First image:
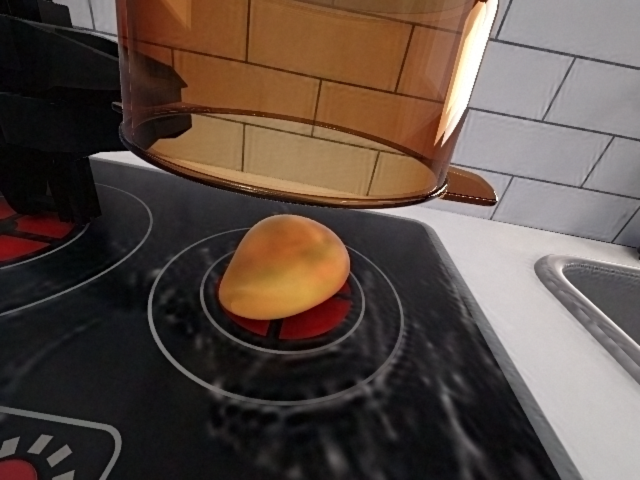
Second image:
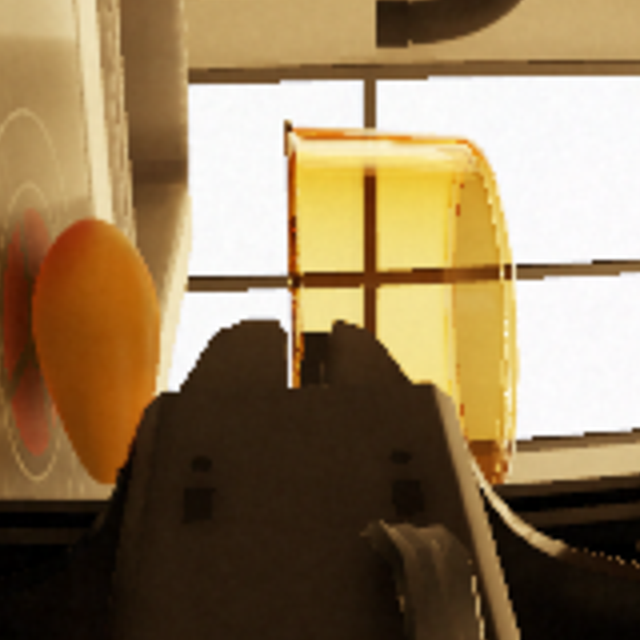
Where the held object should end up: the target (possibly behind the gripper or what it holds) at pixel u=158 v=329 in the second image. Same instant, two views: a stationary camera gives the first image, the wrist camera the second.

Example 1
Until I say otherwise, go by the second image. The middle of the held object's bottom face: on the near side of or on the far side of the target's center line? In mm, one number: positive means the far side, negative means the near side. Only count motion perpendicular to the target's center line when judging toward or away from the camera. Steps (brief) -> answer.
The second image: leading end at (290, 334), target at (158, 329)
The first image: leading end at (296, 145), target at (293, 225)
Let g be the gap along the axis, d the offset away from the second image's camera, and s the offset downward in the second image
s ≈ 1.7 mm
In the second image it looks 26.1 mm out along the axis: 0.99 g + 0.12 d = 26.1
In the first image it looks -2.4 mm across the axis (right is positive): 0.84 d - 0.54 s = -2.4
Solving: g = 26.6 mm, d = -1.8 mm
Answer: -1.8

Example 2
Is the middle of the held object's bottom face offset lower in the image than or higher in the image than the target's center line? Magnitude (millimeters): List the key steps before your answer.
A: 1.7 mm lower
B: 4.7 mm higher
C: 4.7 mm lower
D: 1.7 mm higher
Leading end at (290, 334), target at (158, 329)
Gap along the axis ≈ 26.5 mm
Pushed straight on, it lands at (158, 338)
Its miss has a component of 8.6 px toward the bottom of the picture
Scale that way ≈ 4.98 px/mm
Offset = 8.6 / 4.98 = 1.7 mm
Answer: A

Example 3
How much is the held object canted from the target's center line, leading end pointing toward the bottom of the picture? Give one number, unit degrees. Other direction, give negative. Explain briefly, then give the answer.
Leading end at (290, 334)
30 mm back along its center line: (440, 328)
If it were straight, that would be at (440, 328)
The difference has a component of 0.4 px toward the bottom of the picture
At about 4.97 px/mm, that's 0.4 / 4.97 = 0.1 mm
Its tail end leans asin(0.1 / 30) = 0° that way
Answer: 0
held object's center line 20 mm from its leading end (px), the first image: (306, 65)
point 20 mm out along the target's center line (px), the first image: (301, 167)
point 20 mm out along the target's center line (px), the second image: (257, 326)
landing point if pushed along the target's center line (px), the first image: (286, 225)

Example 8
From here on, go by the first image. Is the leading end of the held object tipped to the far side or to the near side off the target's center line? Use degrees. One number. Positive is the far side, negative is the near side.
0
